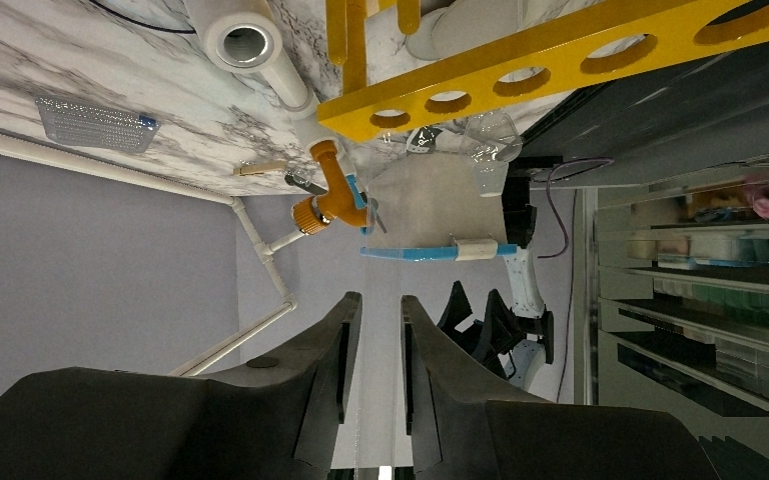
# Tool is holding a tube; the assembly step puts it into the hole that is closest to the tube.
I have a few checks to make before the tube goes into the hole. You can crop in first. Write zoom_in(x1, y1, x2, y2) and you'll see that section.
zoom_in(310, 60, 500, 250)
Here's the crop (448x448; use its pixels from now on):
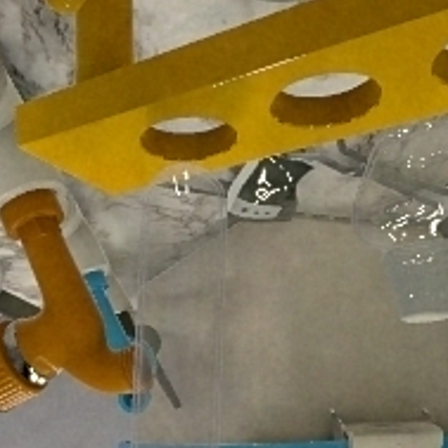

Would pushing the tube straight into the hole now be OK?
Not yet. Swing the tube's back end 4 degrees to the right and 5 degrees further from the camera, pivoting on its leading end. Then slide it straight in.

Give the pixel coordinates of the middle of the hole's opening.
(188, 140)

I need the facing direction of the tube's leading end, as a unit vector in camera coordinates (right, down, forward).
[0.04, -1.00, 0.09]

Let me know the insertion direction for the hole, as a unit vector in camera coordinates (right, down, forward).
[-0.03, -1.00, 0.01]

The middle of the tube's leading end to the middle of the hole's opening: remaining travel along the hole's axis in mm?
6 mm

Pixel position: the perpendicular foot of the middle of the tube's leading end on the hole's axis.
(189, 167)

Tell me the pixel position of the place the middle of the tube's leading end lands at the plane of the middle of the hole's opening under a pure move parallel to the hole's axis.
(185, 142)
